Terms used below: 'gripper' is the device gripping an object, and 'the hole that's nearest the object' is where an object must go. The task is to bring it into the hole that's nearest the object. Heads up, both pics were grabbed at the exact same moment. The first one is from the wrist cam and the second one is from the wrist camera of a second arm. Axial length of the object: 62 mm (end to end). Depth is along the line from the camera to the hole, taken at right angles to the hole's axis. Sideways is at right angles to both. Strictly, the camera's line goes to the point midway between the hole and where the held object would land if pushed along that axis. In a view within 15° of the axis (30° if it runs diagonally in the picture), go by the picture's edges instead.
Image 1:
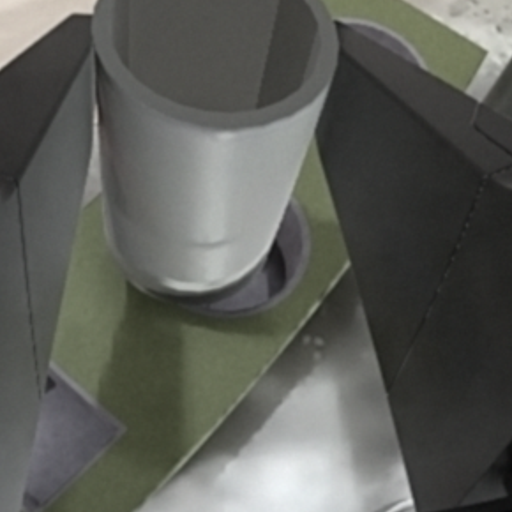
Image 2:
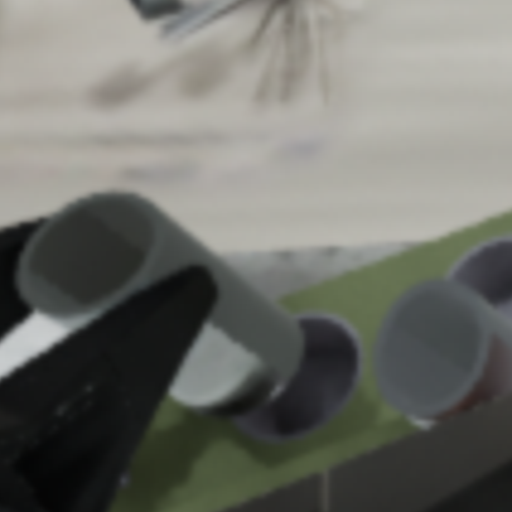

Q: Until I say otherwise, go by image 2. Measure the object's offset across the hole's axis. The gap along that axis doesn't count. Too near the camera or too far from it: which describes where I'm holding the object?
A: Too far from it.
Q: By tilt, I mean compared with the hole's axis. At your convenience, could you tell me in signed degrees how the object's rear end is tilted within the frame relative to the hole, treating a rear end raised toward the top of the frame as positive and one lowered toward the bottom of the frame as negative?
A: +2°
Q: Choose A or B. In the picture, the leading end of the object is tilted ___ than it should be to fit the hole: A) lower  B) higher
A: A
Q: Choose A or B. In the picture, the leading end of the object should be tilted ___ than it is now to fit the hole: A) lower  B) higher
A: B
